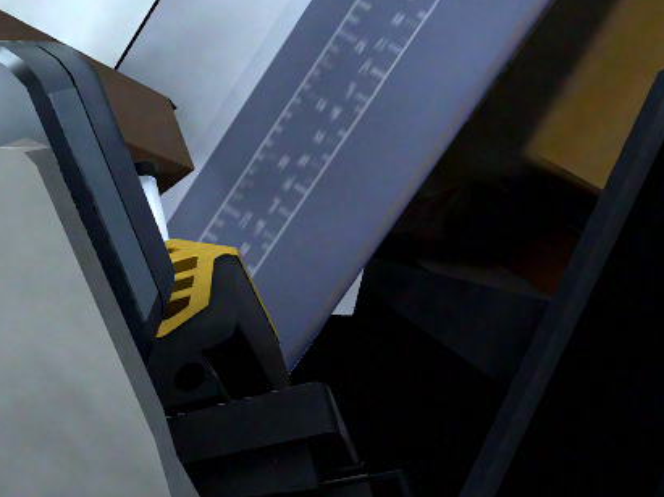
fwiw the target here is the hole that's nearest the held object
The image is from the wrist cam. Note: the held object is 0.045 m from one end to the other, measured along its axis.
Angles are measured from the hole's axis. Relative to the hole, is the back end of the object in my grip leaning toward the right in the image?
No
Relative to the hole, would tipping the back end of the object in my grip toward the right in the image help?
Yes
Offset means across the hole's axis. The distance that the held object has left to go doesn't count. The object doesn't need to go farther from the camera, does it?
No, it doesn't.
